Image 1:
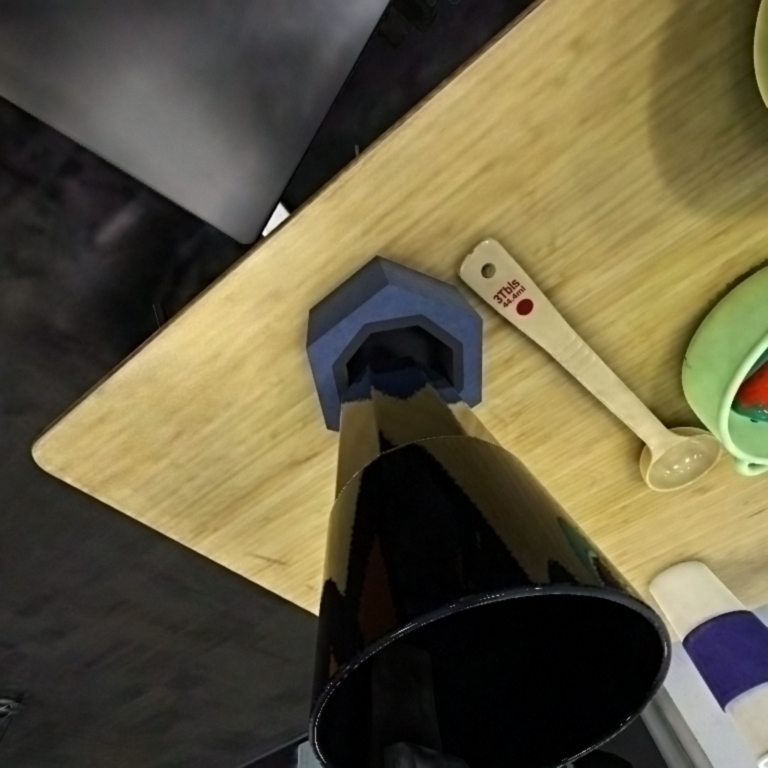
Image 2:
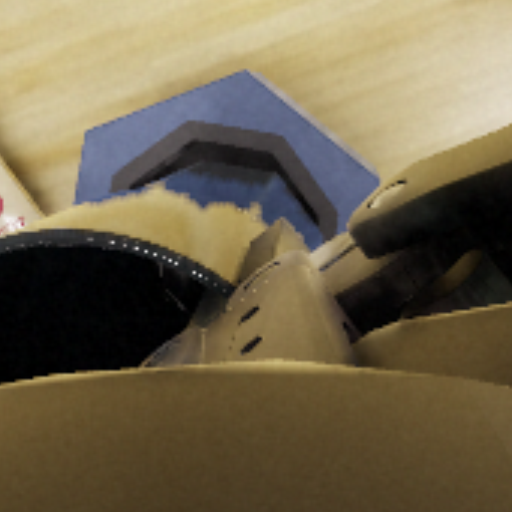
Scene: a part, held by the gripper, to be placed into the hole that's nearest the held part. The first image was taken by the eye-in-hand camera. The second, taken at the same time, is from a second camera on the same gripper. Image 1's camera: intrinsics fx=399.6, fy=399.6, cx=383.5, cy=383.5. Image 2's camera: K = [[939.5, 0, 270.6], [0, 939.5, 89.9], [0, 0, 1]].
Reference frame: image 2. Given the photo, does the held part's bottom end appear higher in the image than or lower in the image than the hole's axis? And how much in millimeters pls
Lower, 0.2 mm
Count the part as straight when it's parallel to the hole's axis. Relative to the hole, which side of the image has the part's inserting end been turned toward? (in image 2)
Right
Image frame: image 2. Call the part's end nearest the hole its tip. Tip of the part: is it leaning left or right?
Right.
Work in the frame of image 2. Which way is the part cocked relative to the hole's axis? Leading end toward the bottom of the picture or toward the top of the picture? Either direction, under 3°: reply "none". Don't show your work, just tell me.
Up
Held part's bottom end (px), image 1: (396, 405)
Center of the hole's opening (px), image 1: (400, 377)
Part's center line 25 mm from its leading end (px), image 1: (405, 432)
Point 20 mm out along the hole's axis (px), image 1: (406, 398)
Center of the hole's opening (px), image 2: (216, 241)
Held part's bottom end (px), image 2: (227, 255)
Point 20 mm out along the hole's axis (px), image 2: (207, 252)
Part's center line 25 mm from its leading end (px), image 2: (210, 281)
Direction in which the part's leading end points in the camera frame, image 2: [0.12, -0.09, 0.99]
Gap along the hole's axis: 23.0 mm
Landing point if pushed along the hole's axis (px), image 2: (236, 242)
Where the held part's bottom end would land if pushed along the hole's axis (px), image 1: (389, 381)
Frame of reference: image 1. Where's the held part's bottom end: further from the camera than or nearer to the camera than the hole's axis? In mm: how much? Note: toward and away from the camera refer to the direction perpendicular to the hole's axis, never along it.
0.0 mm
